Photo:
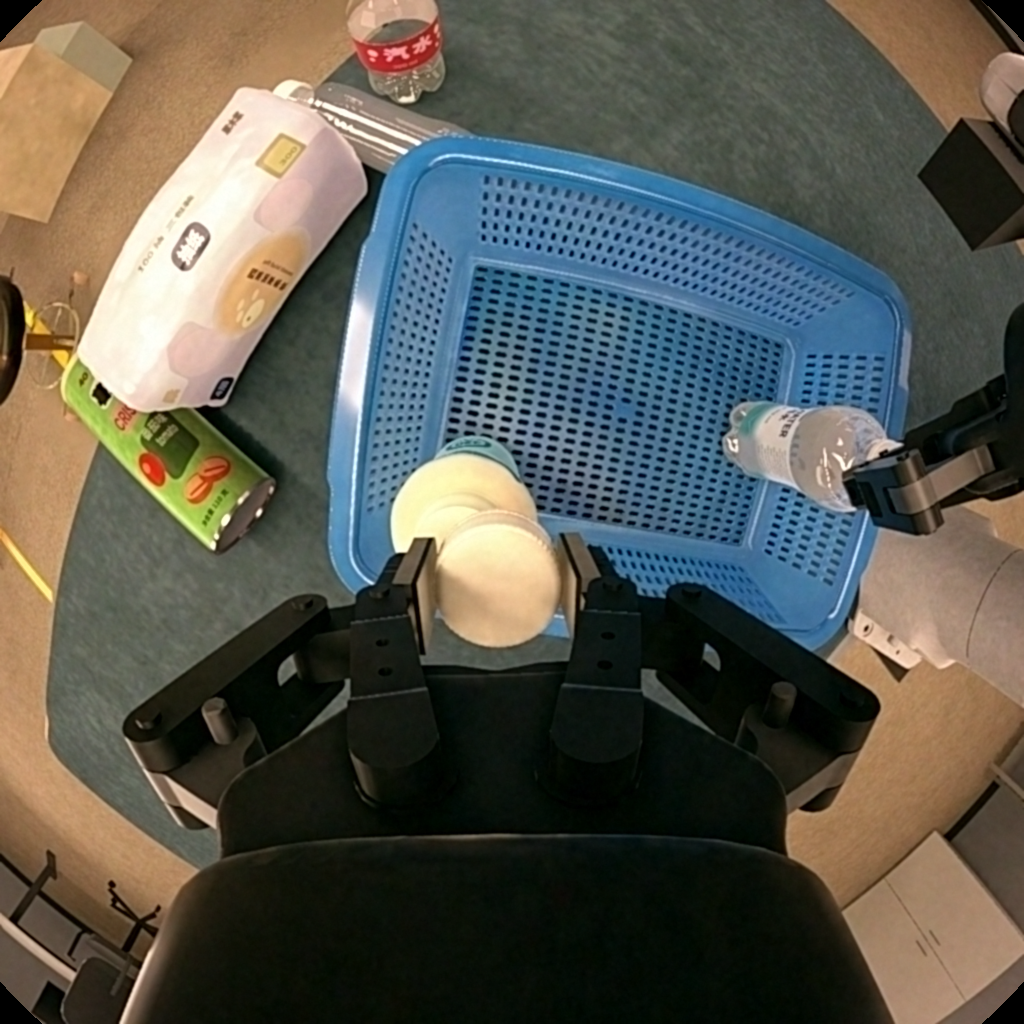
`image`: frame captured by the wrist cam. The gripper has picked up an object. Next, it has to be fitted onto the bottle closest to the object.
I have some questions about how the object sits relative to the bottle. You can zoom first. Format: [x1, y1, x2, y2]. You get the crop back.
[370, 430, 620, 680]
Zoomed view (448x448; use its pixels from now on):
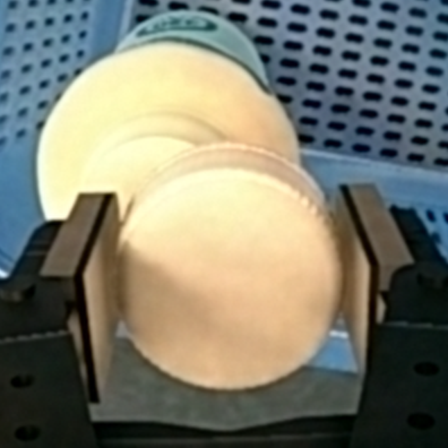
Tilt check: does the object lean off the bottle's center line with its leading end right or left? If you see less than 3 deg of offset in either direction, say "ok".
ok
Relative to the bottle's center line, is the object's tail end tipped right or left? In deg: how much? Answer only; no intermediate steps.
Left, 1 deg
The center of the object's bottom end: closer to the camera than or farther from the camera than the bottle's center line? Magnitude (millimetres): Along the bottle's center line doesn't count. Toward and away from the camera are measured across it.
Closer, 2.8 mm
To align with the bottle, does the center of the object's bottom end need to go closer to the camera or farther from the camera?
Farther
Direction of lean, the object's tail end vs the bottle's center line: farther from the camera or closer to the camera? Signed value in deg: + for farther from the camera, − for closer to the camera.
-2
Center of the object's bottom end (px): (228, 246)
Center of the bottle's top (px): (159, 218)
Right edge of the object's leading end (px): (336, 256)
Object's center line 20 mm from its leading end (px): (228, 285)
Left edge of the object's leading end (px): (120, 236)
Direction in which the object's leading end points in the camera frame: [-0.03, -0.20, 0.98]
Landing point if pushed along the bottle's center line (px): (227, 211)
